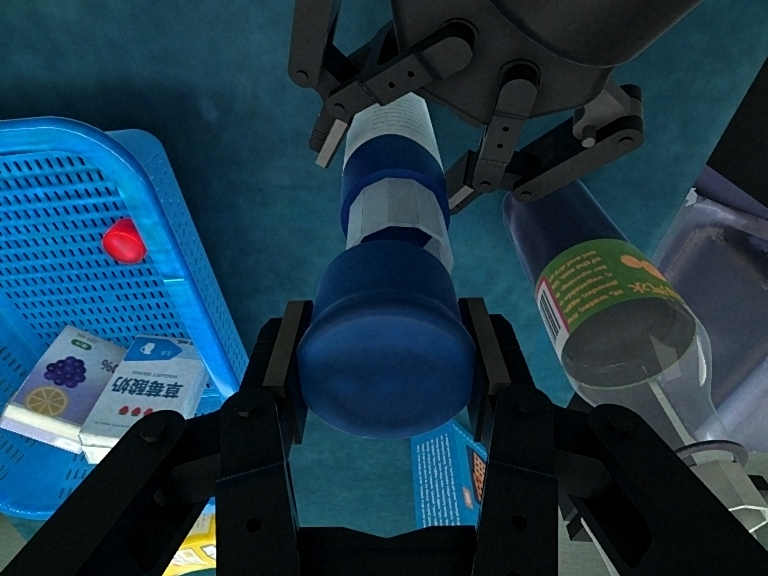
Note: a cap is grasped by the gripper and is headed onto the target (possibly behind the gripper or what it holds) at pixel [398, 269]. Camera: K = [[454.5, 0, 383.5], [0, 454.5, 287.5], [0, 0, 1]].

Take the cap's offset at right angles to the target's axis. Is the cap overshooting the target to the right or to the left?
left
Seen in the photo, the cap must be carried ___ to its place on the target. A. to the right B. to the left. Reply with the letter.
A
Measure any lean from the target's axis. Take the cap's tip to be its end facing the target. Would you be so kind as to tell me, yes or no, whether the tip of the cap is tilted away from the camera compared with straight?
Yes
